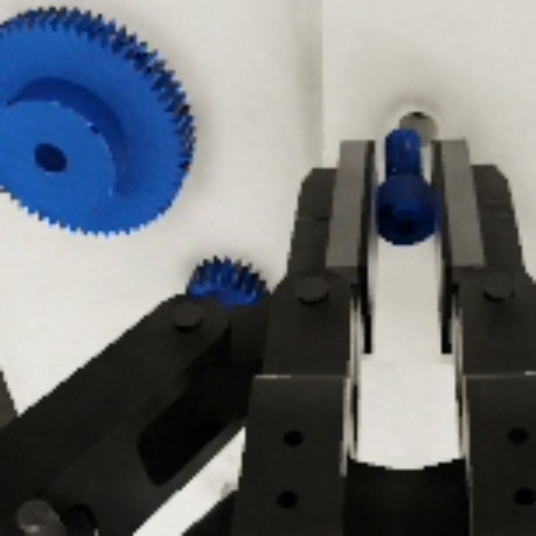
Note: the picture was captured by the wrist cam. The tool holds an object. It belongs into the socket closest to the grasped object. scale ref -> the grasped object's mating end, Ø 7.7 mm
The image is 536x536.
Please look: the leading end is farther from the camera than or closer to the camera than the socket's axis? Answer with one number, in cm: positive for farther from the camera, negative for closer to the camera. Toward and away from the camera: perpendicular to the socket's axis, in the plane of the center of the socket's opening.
0.0
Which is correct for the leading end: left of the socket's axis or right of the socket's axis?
left
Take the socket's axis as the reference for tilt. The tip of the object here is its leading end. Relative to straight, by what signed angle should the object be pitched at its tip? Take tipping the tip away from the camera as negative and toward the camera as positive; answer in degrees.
-3°
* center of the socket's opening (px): (416, 131)
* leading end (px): (402, 141)
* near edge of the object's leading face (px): (403, 126)
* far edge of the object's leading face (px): (400, 156)
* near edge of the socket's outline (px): (418, 113)
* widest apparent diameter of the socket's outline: 42 px
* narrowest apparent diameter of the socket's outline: 35 px
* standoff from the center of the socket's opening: 0.4 cm
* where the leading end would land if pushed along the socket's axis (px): (403, 131)
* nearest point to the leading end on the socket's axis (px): (415, 141)
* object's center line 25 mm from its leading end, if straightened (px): (394, 212)
